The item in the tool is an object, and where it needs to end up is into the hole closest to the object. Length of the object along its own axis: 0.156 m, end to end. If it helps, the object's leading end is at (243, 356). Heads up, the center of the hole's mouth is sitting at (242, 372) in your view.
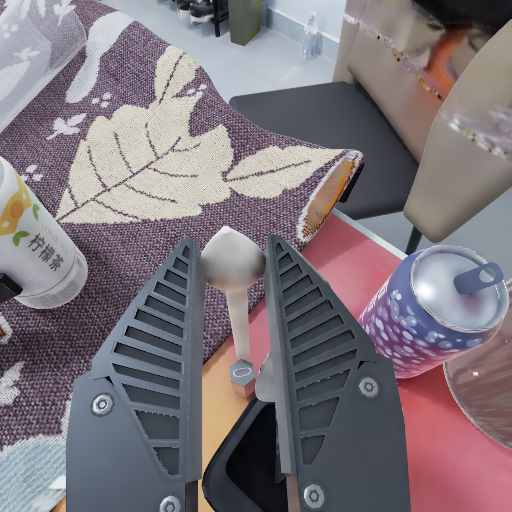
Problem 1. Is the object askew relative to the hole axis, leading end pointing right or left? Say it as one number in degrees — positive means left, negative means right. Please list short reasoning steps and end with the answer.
Leading end at (243, 356)
50 mm back along its center line: (240, 334)
If it were straight, that would be at (241, 334)
The difference has a component of 0.3 px left
At about 1.84 px/mm, that's 0.3 / 1.84 = 0.2 mm
Its top leans asin(0.2 / 50) = 0° that way
Final answer: 0
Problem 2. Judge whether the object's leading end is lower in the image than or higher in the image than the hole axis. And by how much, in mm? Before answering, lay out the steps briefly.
Leading end at (243, 356), hole at (242, 372)
Gap along the axis ≈ 3.8 mm
Pushed straight in, it lands at (243, 357)
Its miss has a component of 14.4 px up in the image
Scale that way ≈ 1.53 px/mm
Offset = 14.4 / 1.53 = 9.4 mm
Final answer: 9.4 mm higher
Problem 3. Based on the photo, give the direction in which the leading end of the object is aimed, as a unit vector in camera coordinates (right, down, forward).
[0.00, 0.48, 0.88]
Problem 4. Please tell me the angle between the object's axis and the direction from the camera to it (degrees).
13
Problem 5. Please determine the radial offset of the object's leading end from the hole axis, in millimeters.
9.5
